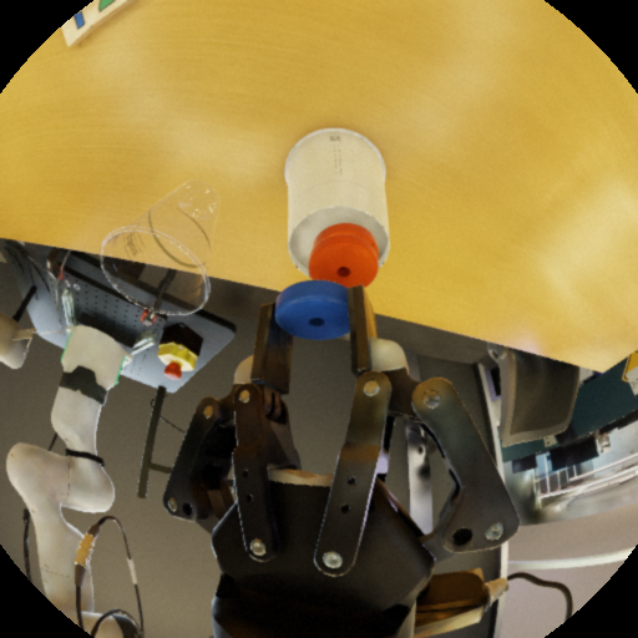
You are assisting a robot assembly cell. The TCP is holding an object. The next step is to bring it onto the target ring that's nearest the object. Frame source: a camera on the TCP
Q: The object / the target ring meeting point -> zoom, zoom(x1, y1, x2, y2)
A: zoom(210, 170, 420, 380)
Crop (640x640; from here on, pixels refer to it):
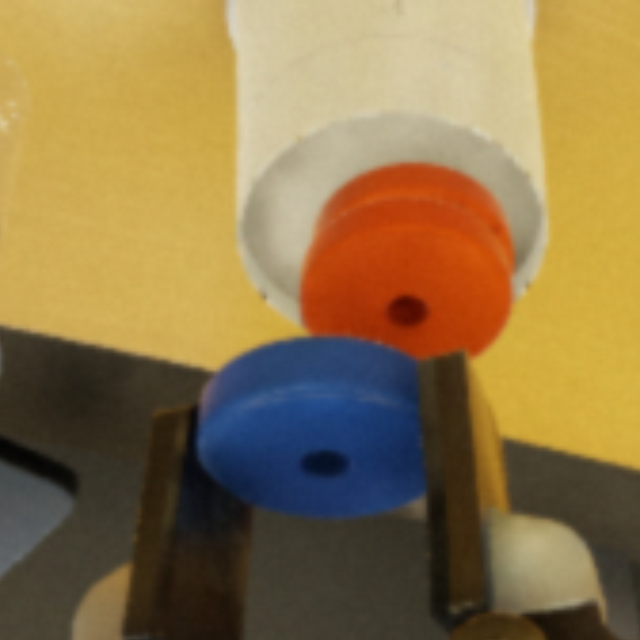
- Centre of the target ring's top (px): [406, 312]
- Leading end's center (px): [327, 408]
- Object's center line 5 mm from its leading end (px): [326, 436]
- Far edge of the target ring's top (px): [403, 381]
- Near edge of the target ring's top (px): [409, 230]
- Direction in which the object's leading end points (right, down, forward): [0.02, -0.86, 0.51]
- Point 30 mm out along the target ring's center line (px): [413, 453]
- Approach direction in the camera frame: [0.02, -0.82, 0.58]
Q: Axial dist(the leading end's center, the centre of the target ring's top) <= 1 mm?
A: No
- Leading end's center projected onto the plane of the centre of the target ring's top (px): [331, 292]
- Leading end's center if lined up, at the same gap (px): [412, 427]
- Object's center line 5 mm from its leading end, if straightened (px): [326, 434]
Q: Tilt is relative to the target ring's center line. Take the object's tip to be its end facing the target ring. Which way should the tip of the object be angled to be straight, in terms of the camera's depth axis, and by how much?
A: Away from the camera, 5°
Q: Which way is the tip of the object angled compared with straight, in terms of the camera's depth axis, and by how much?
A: Toward the camera, 5°
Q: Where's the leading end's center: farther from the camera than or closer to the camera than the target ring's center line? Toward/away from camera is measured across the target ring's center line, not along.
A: Closer
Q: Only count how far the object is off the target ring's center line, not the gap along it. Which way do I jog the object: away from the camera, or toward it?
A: away
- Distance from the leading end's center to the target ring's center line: 13.8 mm
